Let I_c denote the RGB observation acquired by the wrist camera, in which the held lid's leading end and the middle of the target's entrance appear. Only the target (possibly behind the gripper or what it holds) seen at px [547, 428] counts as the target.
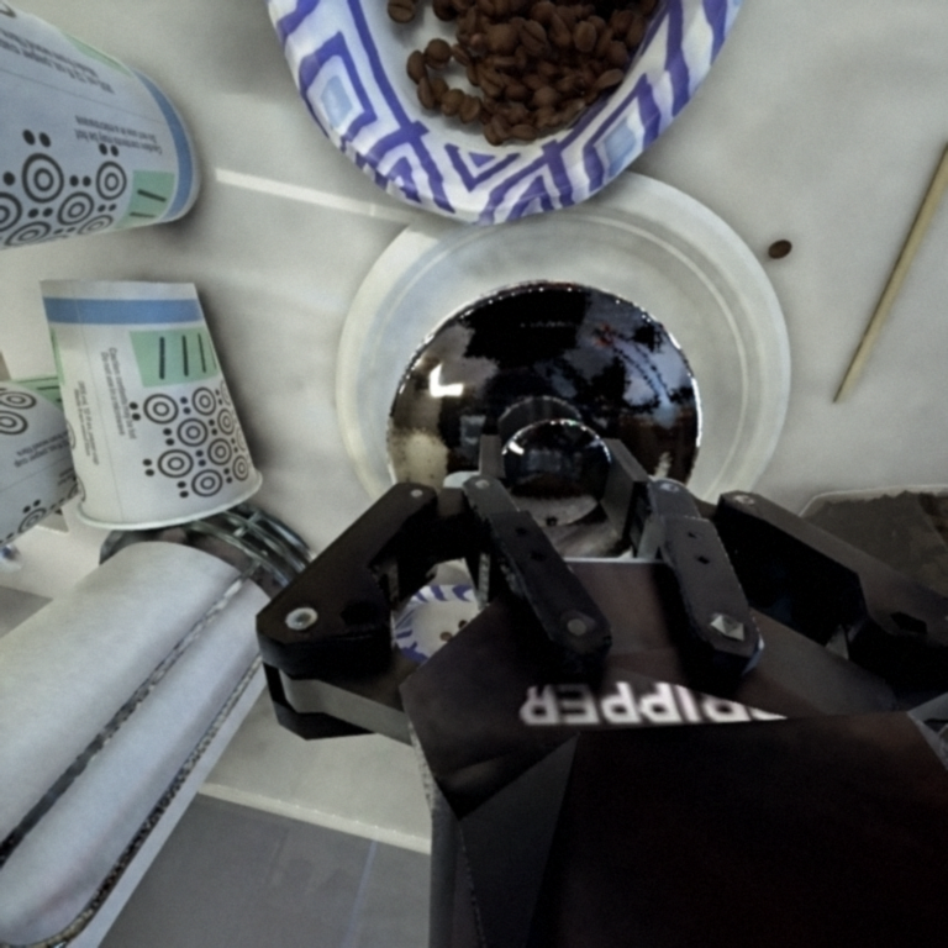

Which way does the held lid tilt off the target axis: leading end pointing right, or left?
left
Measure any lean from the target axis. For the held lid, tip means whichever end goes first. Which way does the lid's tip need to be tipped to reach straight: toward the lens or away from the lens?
Toward the lens, by 5°.
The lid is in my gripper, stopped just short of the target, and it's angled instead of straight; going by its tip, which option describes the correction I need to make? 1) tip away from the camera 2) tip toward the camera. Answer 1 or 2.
2
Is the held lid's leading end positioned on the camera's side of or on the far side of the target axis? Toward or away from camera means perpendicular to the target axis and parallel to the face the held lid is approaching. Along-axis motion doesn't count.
camera's side
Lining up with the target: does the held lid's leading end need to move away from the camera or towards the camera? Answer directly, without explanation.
away
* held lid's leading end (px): (537, 439)
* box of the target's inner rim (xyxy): [365, 205, 756, 572]
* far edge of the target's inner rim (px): (544, 572)
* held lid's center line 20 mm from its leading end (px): (544, 456)
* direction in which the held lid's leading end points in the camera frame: [-0.01, -0.41, 0.91]
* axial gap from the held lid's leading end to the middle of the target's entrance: 33.5 mm
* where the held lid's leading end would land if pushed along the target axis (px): (538, 411)
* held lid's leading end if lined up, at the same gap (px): (547, 458)
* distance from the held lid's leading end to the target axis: 10.4 mm
